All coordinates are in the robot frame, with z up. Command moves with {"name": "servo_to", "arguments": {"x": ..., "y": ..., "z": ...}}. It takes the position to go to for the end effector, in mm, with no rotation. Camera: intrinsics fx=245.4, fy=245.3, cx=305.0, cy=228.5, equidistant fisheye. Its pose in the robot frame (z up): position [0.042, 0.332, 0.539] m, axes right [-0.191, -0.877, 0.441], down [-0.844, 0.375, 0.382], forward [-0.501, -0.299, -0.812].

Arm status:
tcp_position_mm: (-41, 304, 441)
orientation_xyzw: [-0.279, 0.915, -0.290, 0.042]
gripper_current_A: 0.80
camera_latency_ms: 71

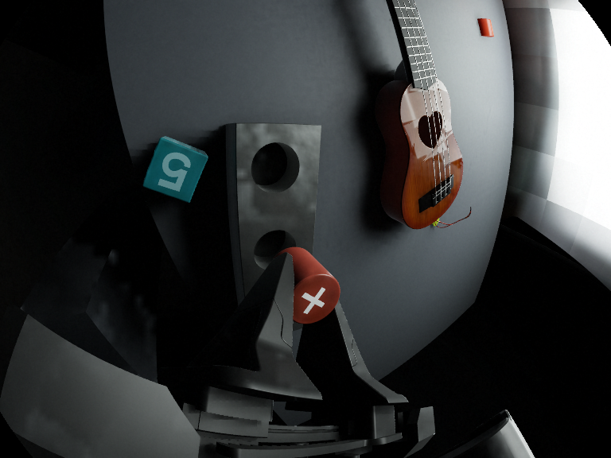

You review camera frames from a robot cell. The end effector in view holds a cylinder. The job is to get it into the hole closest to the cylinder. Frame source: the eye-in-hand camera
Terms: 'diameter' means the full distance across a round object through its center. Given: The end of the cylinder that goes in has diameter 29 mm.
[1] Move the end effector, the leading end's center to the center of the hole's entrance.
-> {"name": "servo_to", "arguments": {"x": -41, "y": 305, "z": 417}}
